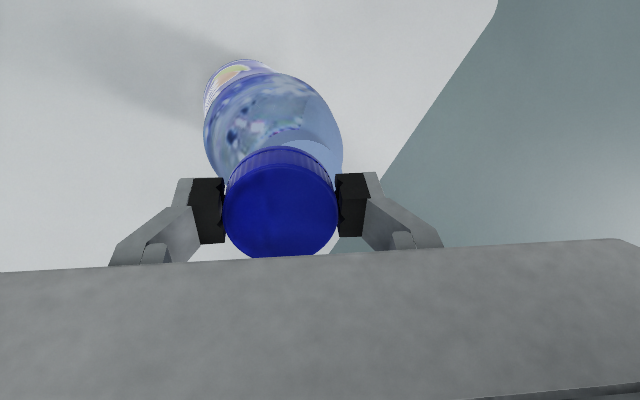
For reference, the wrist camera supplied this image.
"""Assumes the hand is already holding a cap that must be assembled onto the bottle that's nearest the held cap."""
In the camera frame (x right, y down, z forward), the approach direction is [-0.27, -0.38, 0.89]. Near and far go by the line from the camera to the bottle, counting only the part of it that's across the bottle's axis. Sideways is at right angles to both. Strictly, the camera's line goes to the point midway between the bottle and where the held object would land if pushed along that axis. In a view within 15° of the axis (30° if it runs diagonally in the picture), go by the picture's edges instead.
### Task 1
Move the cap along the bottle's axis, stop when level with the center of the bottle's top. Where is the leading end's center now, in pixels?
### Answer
[278, 190]
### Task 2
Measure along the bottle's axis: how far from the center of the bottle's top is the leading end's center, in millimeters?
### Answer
5 mm
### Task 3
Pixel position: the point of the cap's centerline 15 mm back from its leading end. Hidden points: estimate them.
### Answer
[281, 214]
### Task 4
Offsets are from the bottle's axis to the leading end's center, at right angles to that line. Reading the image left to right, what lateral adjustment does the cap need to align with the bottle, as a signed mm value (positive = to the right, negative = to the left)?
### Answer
+10 mm
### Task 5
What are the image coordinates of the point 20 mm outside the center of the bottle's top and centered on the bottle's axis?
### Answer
[315, 200]
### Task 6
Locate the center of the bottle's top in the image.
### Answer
[302, 181]
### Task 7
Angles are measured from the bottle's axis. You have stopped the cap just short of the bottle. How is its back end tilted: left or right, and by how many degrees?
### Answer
Left, 10°
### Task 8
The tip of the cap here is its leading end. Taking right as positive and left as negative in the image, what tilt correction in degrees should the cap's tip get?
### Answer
-10°
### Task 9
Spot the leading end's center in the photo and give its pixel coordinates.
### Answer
[280, 195]
